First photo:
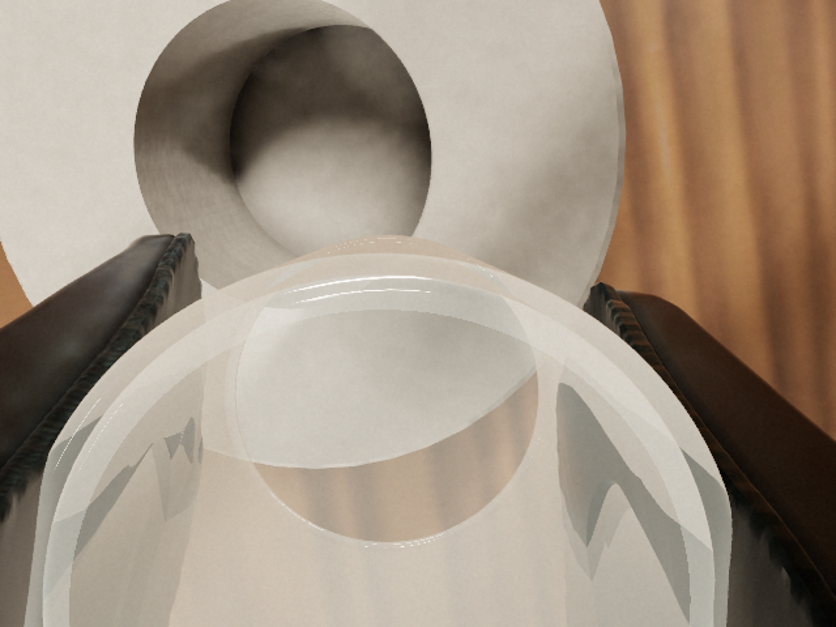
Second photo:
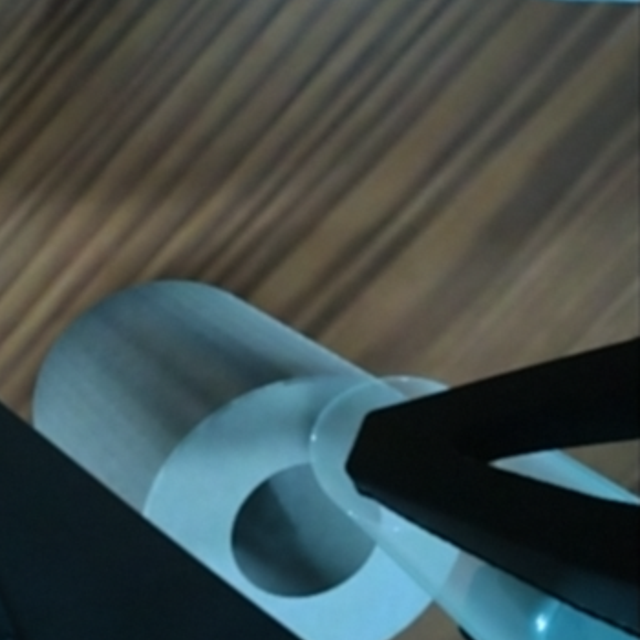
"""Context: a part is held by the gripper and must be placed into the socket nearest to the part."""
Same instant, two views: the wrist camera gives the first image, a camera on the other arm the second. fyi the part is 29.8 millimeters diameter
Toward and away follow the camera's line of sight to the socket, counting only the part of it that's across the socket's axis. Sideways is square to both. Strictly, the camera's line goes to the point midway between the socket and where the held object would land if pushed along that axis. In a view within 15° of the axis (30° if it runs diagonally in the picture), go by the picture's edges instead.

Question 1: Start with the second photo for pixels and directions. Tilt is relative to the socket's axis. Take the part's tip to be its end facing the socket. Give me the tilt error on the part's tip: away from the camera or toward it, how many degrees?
Away from the camera, 12°

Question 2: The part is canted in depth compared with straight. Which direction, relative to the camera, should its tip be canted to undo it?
Toward the camera

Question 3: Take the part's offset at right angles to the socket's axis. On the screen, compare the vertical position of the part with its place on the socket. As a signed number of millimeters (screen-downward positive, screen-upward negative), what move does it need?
+23.1 mm
